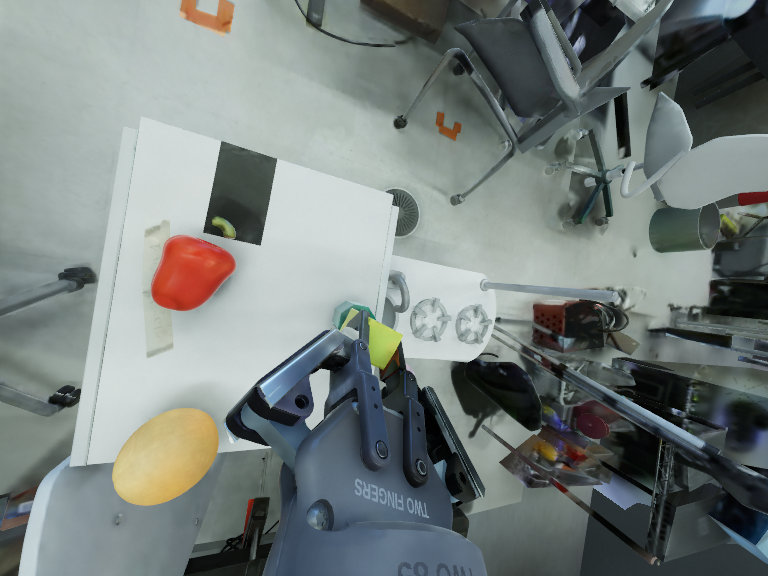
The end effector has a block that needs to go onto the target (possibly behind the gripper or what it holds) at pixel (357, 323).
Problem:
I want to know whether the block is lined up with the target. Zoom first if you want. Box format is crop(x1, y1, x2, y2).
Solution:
crop(310, 280, 410, 380)
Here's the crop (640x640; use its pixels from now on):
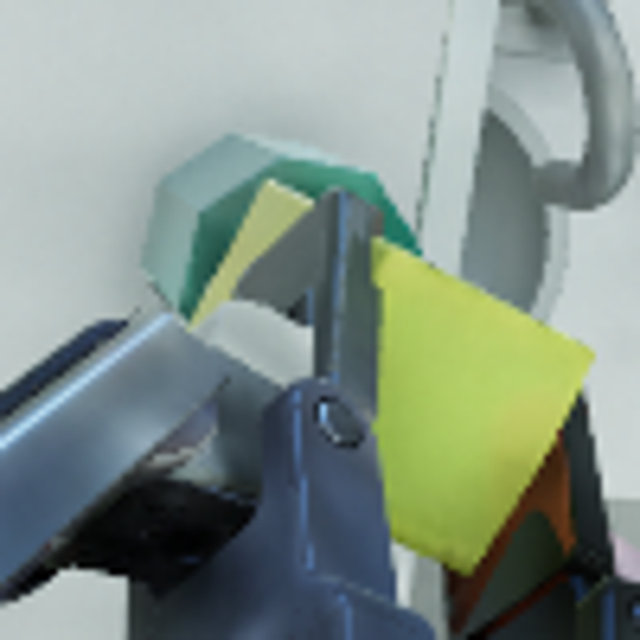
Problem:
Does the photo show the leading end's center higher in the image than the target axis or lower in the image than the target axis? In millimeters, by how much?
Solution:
lower, 2.6 mm
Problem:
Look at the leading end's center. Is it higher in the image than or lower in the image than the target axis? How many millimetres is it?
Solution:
lower, 2.6 mm
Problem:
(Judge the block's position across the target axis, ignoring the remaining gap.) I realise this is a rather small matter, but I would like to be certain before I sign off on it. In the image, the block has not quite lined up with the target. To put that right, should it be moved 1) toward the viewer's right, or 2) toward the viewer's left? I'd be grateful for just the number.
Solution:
1
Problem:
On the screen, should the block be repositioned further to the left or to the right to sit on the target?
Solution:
It should be repositioned further to the right.
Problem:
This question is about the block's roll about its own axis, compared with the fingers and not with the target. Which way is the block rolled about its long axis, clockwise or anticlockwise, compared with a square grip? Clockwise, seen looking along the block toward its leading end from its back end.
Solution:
anticlockwise
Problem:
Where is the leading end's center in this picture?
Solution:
(303, 310)
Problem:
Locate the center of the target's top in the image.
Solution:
(305, 280)
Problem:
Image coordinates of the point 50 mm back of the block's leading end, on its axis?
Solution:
(412, 396)
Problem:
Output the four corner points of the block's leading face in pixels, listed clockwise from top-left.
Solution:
(265, 178), (431, 263), (341, 439), (168, 360)
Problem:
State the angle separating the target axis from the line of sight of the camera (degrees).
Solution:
19 degrees
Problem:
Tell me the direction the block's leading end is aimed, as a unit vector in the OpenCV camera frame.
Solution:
[-0.36, -0.05, 0.93]
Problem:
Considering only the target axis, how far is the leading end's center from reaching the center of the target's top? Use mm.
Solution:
Unclear from this far: roughly 0 to 15 mm. A closer look would help.
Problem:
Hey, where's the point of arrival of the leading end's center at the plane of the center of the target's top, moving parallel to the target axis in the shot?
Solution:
(288, 298)
